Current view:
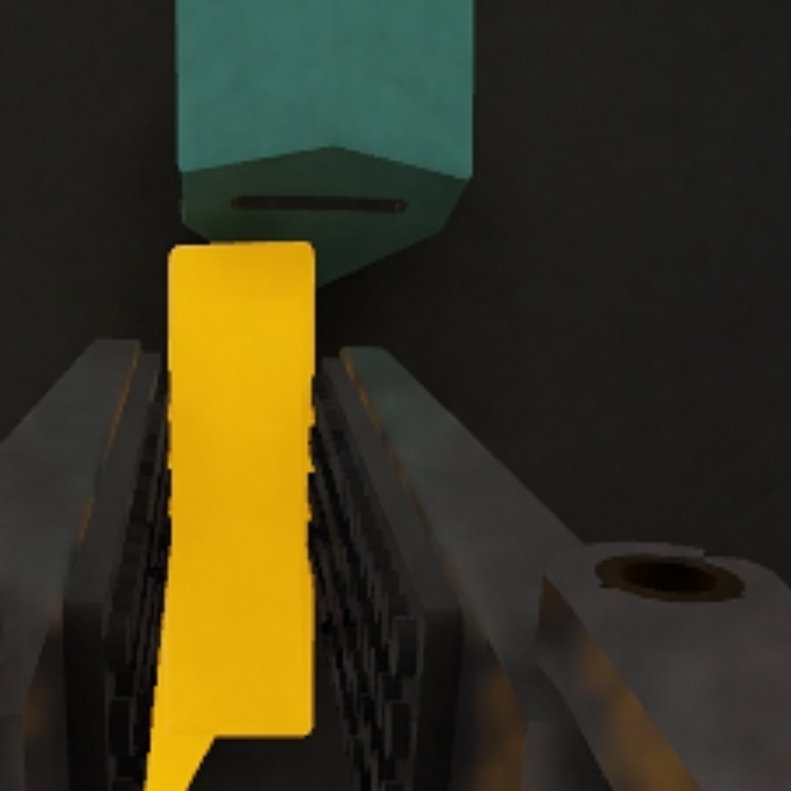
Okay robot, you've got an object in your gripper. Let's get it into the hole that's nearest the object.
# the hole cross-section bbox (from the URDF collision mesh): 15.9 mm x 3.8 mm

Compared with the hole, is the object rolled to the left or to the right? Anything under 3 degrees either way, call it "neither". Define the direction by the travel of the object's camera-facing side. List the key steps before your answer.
Across its leading end, its midline runs from (170, 247) to (313, 243)
Matched to the hole, that would run from (169, 242) to (313, 248)
So it's rolled about 9° to the left
Answer: left

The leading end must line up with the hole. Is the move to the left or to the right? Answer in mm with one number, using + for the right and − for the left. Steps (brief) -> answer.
Leading end at (241, 245), hole at (319, 203)
Gap along the axis ≈ 1.9 mm
Pushed straight in, it lands at (241, 226)
Its miss has a component of 78.1 px to the left
Scale that way ≈ 9.89 px/mm
Offset = 78.1 / 9.89 = 7.9 mm
Answer: +7.9

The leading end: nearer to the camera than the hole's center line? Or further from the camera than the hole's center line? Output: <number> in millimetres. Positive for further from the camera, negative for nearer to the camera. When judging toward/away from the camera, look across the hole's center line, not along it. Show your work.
Leading end at (241, 245), hole at (319, 203)
Gap along the axis ≈ 1.9 mm
Pushed straight in, it lands at (241, 226)
Its miss has a component of 23.2 px further from the camera
Scale that way ≈ 3.16 px/mm
Offset = 23.2 / 3.16 = 7.3 mm
Answer: +7.3

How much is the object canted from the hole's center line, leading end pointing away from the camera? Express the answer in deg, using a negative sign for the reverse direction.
+8
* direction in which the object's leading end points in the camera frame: [0.00, -1.00, 0.06]
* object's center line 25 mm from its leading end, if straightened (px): (242, 488)
